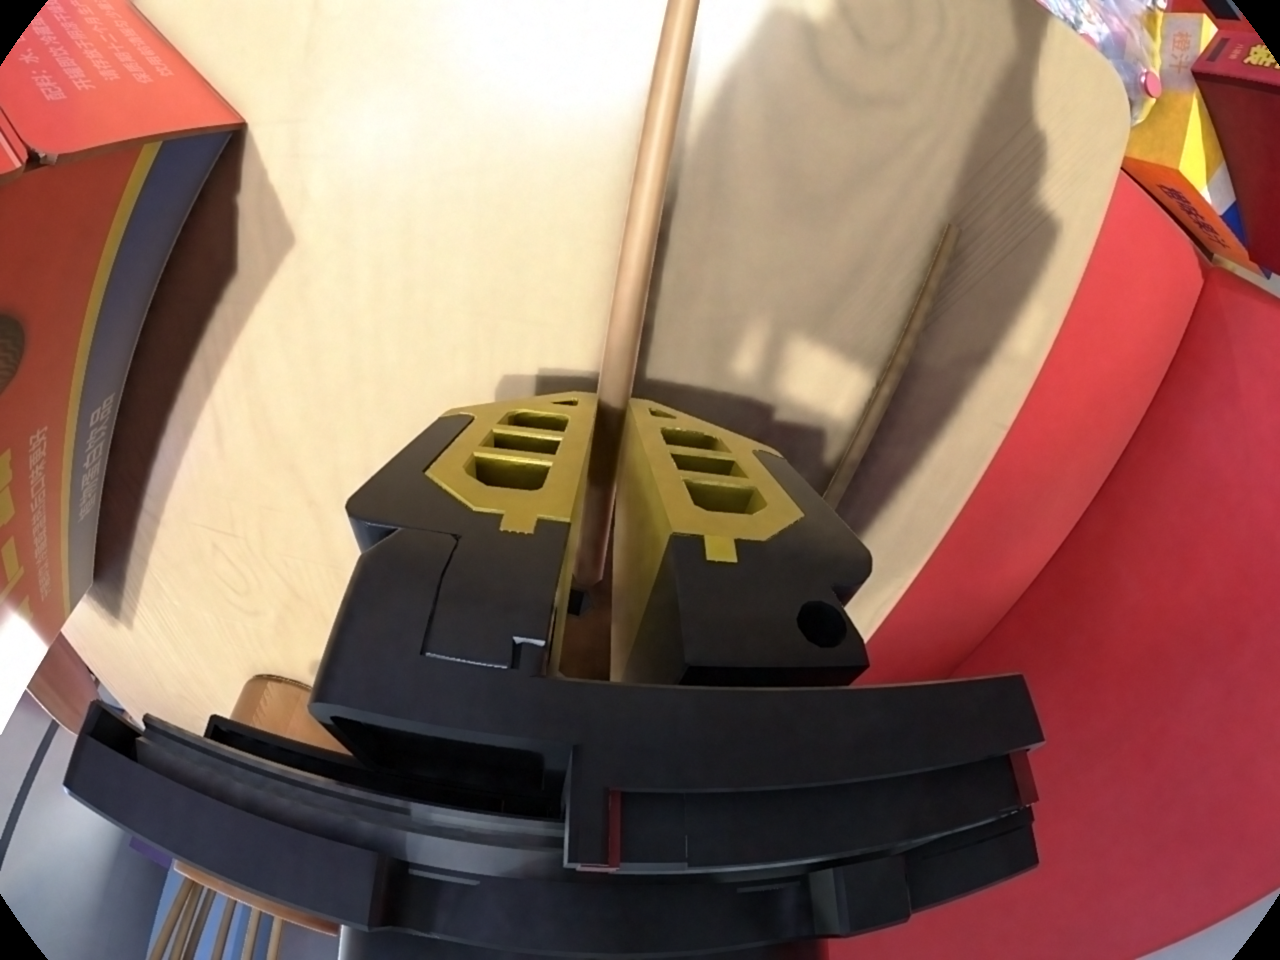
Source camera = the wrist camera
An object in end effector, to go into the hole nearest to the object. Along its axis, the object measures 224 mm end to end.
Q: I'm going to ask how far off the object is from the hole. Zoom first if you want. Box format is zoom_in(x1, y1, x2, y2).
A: zoom_in(500, 500, 660, 660)
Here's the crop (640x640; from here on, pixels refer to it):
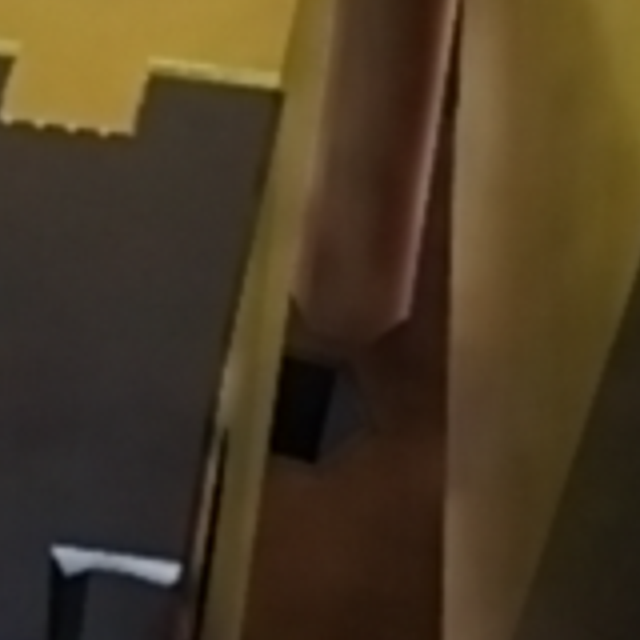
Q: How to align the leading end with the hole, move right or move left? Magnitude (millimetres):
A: 2.3 mm left
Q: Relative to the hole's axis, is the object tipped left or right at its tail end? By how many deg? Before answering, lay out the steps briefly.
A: Leading end at (349, 303)
10 mm back along its center line: (365, 185)
If it were straight, that would be at (375, 195)
The difference has a component of 11.2 px left
At about 16.14 px/mm, that's 11.2 / 16.14 = 0.7 mm
Its tail end leans asin(0.7 / 10) = 4° that way, so its leading end points right
Answer: 4° left
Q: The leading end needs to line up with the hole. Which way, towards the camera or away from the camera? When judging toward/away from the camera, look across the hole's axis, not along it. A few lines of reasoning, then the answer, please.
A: Leading end at (349, 303), hole at (290, 406)
Gap along the axis ≈ 4.9 mm
Pushed straight in, it lands at (337, 352)
Its miss has a component of 63.4 px away from the camera
Scale that way ≈ 11.36 px/mm
Offset = 63.4 / 11.36 = 5.6 mm
Answer: Towards
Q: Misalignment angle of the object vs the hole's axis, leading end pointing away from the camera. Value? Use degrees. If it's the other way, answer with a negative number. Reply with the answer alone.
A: -4
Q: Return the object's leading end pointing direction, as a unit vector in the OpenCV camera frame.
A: [-0.16, 0.84, 0.51]
